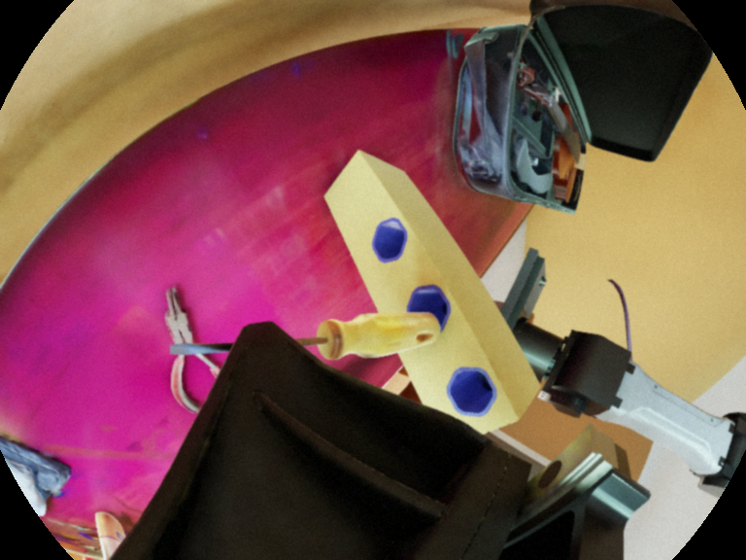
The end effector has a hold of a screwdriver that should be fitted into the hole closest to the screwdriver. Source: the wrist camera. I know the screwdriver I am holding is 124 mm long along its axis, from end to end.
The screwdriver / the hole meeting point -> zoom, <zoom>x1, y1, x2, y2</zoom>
<zoom>310, 240, 500, 430</zoom>
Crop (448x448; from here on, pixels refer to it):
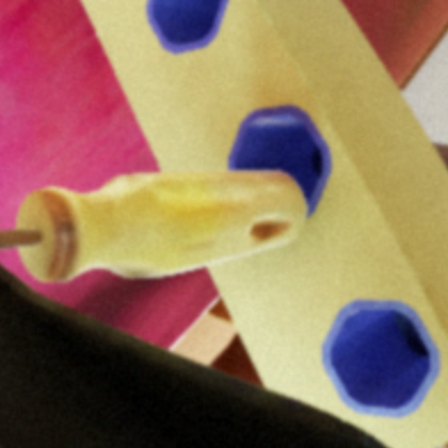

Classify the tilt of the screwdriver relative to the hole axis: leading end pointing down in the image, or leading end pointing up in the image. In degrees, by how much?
down, 1°

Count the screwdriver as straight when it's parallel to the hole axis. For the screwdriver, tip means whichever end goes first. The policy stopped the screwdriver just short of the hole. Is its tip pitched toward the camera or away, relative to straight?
Its tip is pitched toward the camera.

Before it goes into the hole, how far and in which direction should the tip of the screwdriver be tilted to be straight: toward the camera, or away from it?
2° away from the camera

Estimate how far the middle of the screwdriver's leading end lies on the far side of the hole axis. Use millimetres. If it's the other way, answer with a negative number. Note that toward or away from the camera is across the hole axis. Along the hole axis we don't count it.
-2.1
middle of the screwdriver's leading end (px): (278, 207)
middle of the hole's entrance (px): (277, 165)
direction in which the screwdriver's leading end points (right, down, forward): [0.72, 0.05, 0.69]
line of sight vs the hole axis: 33°
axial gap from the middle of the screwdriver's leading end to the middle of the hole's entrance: 5.0 mm
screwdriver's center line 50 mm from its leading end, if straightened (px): (123, 234)
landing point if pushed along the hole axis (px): (289, 205)
